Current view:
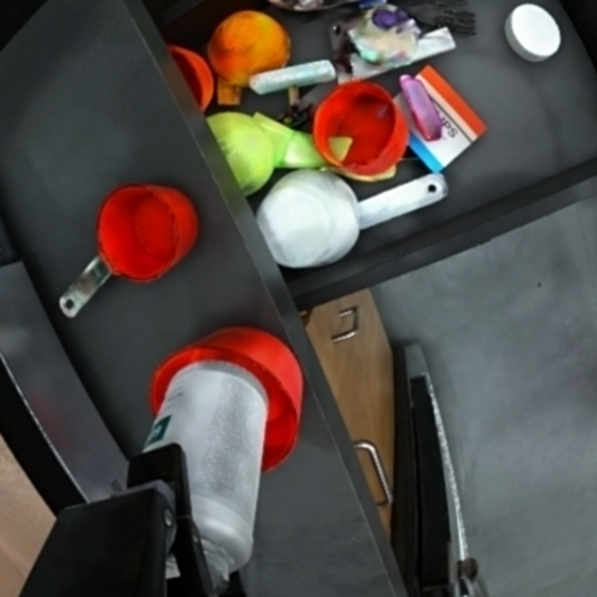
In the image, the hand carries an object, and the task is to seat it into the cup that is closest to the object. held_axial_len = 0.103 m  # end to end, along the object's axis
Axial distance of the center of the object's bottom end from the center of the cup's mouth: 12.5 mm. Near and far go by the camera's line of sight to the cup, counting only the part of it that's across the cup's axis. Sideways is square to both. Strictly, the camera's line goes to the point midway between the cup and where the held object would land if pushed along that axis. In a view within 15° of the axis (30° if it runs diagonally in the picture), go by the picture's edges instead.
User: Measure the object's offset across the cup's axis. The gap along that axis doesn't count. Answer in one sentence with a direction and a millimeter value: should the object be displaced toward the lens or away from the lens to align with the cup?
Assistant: It should be displaced 22.5 mm away from the lens.

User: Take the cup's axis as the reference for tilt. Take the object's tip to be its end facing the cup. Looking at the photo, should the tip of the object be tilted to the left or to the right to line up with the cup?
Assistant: To the right.

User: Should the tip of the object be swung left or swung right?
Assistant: It should be swung right.

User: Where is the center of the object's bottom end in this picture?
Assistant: (218, 397)

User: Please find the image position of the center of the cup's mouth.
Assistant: (218, 417)

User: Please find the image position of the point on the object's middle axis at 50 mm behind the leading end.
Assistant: (199, 470)

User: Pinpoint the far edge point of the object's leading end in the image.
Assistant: (199, 425)

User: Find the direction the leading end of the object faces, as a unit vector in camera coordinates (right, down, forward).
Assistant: [0.17, -0.42, 0.89]

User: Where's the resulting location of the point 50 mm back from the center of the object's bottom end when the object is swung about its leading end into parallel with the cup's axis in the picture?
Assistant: (175, 455)

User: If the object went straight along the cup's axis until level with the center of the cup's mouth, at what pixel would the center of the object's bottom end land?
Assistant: (226, 385)
